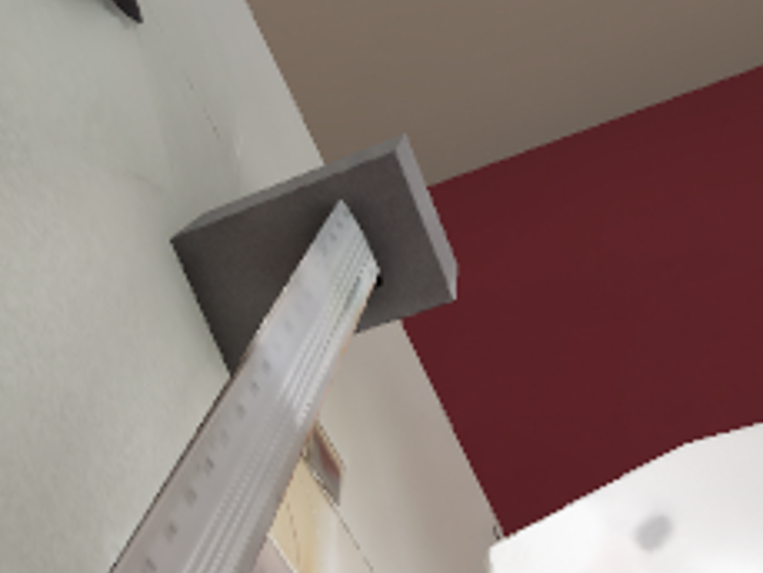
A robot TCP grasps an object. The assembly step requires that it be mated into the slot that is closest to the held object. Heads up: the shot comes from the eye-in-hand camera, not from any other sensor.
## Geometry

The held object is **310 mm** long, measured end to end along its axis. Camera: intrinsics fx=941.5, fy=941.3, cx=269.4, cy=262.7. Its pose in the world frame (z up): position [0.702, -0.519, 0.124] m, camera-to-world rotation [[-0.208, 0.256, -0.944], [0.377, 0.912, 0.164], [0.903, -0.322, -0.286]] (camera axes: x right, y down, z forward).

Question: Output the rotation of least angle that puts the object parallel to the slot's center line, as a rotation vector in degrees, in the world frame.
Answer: [0, -8, -7]
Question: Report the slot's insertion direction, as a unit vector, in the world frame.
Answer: [-1.00, 0.00, 0.00]
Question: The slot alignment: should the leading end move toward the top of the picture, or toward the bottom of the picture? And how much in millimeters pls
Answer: 3.8 mm down
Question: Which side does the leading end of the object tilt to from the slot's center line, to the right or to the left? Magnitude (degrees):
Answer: 4° right
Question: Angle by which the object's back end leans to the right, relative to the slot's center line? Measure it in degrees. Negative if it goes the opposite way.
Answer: -4
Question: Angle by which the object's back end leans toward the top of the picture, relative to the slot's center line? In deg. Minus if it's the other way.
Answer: -9
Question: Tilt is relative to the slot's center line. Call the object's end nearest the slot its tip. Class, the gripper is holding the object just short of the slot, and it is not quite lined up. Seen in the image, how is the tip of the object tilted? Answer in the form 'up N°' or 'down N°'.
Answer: up 9°
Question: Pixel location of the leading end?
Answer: (360, 236)
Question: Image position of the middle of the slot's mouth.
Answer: (361, 244)
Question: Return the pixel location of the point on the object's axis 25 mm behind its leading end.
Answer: (344, 267)
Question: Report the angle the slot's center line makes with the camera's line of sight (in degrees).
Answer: 15
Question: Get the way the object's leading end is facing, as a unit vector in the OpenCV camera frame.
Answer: [0.28, -0.41, 0.87]
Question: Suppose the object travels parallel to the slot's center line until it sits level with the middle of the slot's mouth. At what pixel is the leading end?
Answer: (361, 233)
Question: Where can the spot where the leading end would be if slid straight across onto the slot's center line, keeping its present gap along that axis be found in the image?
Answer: (360, 247)
